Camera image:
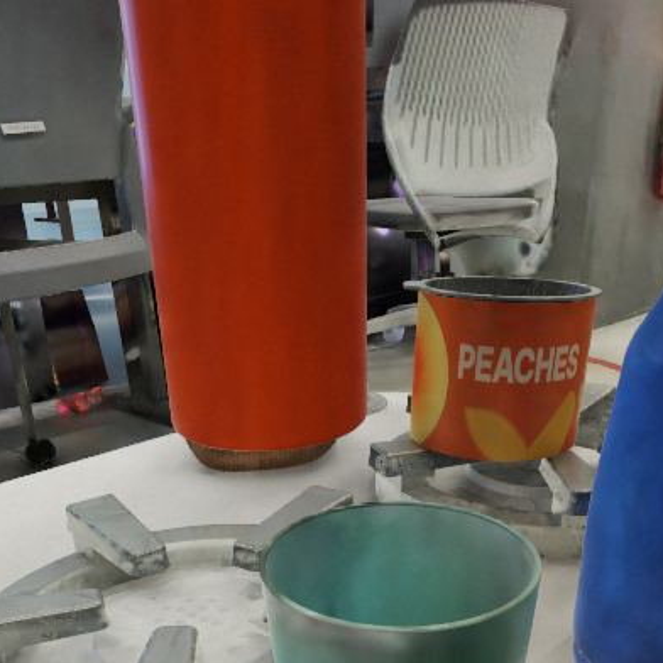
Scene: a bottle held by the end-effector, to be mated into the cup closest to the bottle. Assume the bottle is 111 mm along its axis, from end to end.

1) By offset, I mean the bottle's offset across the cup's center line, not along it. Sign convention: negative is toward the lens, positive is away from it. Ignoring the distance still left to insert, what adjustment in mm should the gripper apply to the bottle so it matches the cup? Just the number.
-15.9
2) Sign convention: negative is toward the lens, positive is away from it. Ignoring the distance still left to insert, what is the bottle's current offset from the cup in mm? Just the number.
15.9
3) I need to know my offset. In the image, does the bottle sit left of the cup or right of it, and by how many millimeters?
Left of it, 21.1 mm
